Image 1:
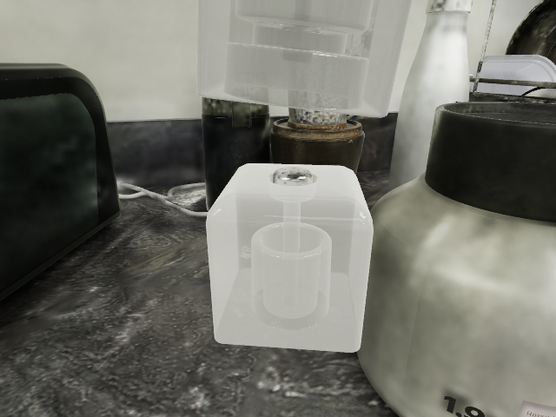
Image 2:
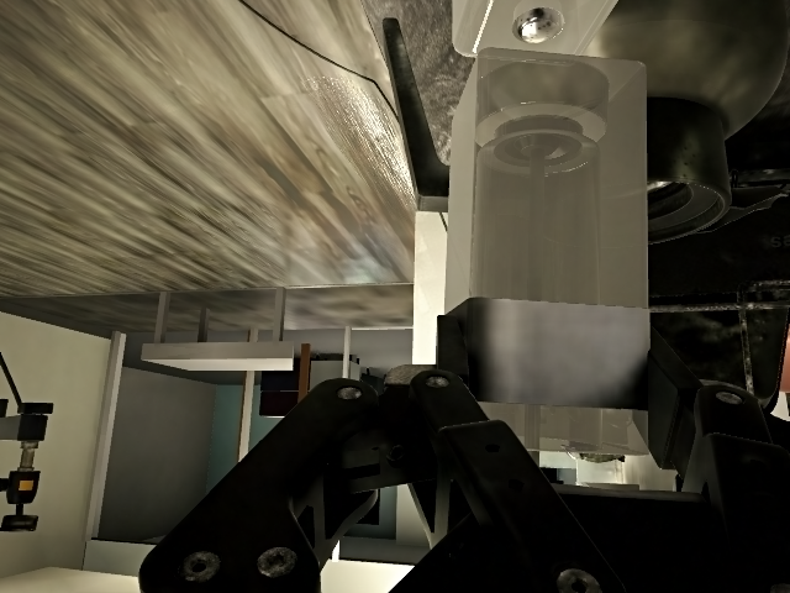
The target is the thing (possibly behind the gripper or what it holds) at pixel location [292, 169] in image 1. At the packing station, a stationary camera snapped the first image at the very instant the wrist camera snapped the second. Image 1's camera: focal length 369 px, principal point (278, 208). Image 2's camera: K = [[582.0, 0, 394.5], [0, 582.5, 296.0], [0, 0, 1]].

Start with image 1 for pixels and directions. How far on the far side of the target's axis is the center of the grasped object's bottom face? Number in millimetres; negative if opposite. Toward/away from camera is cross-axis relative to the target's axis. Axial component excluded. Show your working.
Image 1: leading end at (292, 97), target at (292, 169)
Image 2: leading end at (538, 94), target at (538, 34)
Let g be the gap along the axis, d the offset away from image 1's camera, and s the offset to the right in image 1
s ≈ -0.5 mm
In image 1 it looks 21.2 mm out along the axis: 0.96 g + 0.27 d = 21.2
In image 2 it looks -0.5 mm across the axis (right is positive): 0.95 d - 0.32 s = -0.5
Solving: g = 22.3 mm, d = -0.7 mm
Answer: -0.7
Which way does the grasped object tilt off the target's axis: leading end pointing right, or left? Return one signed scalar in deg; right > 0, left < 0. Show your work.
Leading end at (292, 97)
20 mm back along its center line: (301, 21)
If it were straight, that would be at (294, 21)
The difference has a component of 7.4 px right
At about 3.64 px/mm, that's 7.4 / 3.64 = 2.0 mm
Its rear end leans asin(2.0 / 20) = 6° that way, so its leading end points left
Answer: -6
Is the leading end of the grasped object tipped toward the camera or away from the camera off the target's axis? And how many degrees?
1 degree away
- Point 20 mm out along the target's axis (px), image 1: (294, 104)
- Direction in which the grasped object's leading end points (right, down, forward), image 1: [-0.11, 0.91, 0.40]
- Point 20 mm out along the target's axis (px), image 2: (540, 89)
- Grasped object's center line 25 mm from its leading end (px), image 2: (537, 172)
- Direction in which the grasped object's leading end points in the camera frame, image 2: [0.05, -0.99, 0.15]
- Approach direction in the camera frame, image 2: [0.03, -0.97, 0.25]
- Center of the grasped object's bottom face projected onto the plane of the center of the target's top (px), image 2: (536, 32)
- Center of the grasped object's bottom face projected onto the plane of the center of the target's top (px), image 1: (291, 169)
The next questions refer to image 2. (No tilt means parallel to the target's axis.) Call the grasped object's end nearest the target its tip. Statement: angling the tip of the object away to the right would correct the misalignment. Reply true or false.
false
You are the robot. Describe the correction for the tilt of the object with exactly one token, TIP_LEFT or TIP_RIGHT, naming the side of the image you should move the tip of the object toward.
TIP_LEFT
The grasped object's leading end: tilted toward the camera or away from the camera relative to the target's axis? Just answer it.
Toward
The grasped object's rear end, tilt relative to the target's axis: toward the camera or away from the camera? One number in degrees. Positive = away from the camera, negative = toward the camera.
5
